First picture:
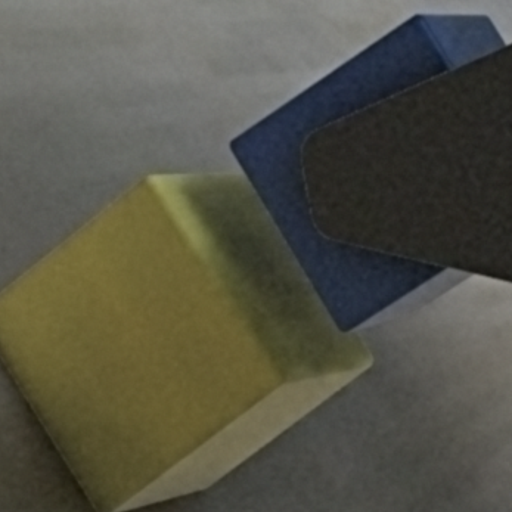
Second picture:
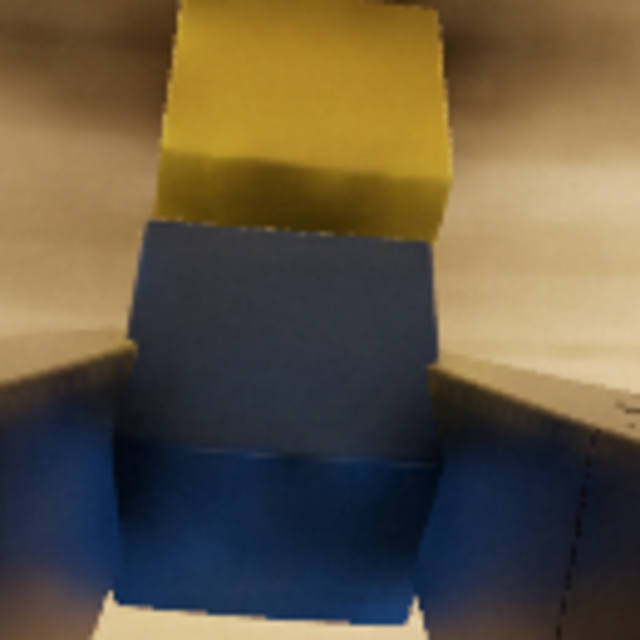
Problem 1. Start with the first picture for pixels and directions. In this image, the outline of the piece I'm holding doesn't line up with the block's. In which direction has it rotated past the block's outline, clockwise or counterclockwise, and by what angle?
Counterclockwise, 3.3°.
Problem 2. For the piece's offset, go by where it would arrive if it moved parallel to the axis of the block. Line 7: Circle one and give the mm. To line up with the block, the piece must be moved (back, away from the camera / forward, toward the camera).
Forward, toward the camera, 1 mm
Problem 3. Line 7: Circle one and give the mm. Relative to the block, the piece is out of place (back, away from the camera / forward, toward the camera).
Back, away from the camera, 1 mm
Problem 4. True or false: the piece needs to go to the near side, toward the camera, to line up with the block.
True
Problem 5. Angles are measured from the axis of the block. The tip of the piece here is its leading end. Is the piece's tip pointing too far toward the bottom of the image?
No
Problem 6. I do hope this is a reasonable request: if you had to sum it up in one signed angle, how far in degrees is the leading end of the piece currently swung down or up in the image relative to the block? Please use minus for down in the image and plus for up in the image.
+4.0°
